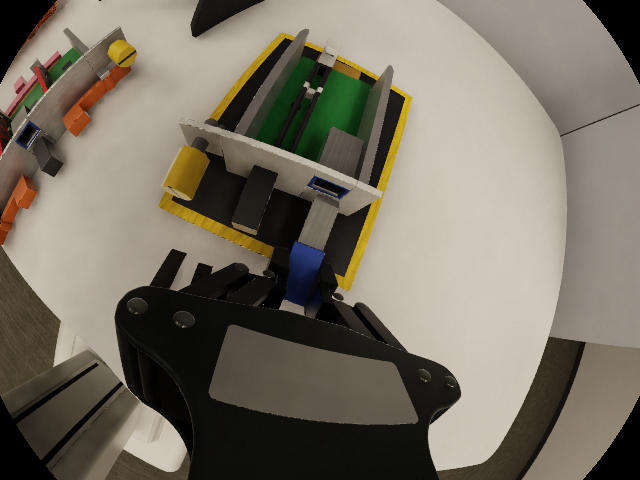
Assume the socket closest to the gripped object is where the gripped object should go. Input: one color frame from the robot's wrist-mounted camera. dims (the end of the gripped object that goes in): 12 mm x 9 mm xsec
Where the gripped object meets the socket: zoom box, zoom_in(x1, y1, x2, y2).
zoom_in(240, 150, 410, 320)
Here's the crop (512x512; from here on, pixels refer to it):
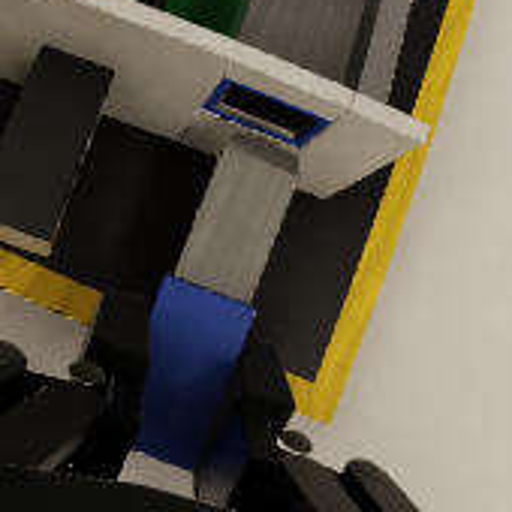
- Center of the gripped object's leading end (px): (265, 146)
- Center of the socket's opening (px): (264, 115)
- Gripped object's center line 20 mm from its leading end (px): (217, 270)
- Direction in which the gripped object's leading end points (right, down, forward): [0.36, -0.93, -0.01]
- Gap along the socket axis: 3.7 mm
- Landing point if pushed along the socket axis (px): (272, 125)
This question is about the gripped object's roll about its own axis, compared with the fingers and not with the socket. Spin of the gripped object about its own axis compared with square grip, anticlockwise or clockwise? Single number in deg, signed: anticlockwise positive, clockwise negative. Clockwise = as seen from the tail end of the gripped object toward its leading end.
+8
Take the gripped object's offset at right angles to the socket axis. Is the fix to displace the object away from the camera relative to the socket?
No
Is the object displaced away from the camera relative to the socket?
Yes
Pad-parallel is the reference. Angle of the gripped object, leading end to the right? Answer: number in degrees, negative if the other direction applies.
0
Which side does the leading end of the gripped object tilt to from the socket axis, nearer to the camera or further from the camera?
Nearer
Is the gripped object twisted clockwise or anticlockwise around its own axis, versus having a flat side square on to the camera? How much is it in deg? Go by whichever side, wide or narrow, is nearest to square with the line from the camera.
3 degrees clockwise
